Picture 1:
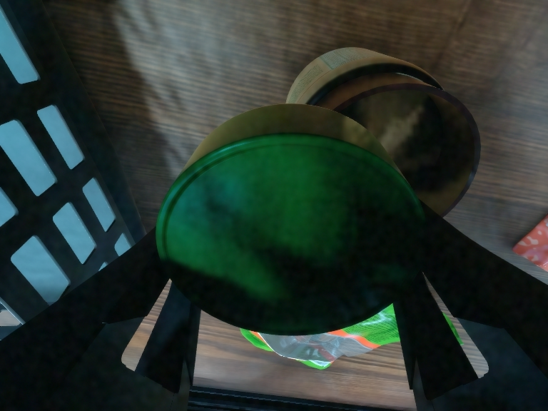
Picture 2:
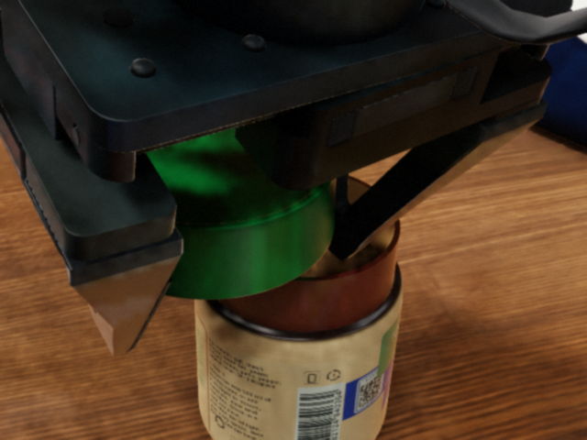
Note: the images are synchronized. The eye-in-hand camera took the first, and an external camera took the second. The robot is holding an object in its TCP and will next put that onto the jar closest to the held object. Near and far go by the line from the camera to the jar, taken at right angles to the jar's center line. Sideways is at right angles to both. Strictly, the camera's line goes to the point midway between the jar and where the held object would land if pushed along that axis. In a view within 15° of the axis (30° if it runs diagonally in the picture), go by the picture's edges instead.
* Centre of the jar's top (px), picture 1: (382, 178)
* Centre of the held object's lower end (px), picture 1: (288, 213)
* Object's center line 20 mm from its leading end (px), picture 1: (287, 259)
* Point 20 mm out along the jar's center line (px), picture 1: (405, 213)
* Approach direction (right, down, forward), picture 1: [0.03, -0.56, 0.83]
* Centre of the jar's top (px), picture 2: (302, 218)
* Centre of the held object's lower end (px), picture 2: (213, 220)
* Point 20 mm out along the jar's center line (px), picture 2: (305, 161)
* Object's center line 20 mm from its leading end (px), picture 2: (210, 157)
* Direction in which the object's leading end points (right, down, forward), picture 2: [-0.03, 0.81, 0.58]
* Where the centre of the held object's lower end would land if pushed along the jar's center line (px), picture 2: (213, 257)
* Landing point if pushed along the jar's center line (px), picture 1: (287, 192)
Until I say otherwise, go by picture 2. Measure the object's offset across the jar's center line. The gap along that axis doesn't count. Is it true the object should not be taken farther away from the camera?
No
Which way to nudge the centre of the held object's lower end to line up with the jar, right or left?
Right
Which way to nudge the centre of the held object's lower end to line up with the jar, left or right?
Right
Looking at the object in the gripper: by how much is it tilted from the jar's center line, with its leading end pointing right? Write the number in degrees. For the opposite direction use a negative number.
1
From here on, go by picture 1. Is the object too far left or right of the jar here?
left
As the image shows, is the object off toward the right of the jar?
No
